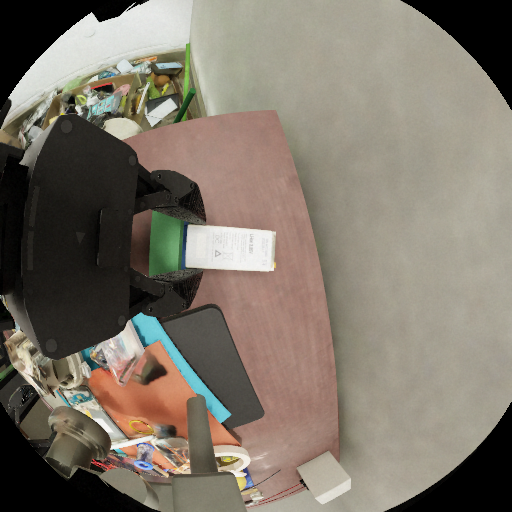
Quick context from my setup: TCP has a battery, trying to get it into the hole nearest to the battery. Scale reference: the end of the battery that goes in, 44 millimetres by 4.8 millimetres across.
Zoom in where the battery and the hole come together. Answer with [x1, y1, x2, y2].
[150, 180, 300, 330]
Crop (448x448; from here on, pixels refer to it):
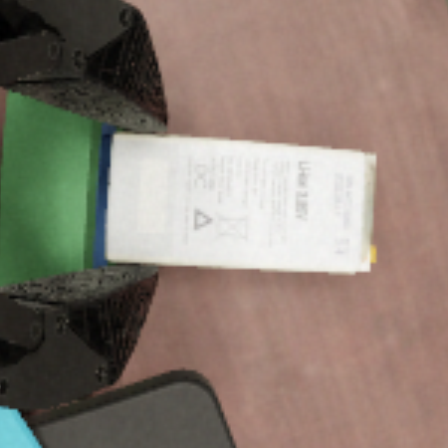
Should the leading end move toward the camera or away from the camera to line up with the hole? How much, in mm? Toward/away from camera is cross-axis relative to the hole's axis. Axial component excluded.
Can't tell exactly from this view: somewhere between 5.0 mm away and 16.0 mm away. I'd look again from closer, or from another side.
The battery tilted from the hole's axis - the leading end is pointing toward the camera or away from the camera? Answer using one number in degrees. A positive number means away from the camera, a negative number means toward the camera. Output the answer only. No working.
-19
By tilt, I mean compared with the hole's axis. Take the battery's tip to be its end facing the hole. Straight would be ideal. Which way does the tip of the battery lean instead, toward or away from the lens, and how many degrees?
Toward the lens, 19°
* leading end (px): (108, 196)
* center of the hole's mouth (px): (103, 204)
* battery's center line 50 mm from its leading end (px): (252, 205)
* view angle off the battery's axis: 84 degrees
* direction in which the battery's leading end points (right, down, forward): [-0.97, -0.06, -0.25]
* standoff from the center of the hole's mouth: 5.0 mm
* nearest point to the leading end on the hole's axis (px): (116, 205)
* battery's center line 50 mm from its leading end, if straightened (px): (250, 207)
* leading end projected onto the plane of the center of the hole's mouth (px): (95, 195)
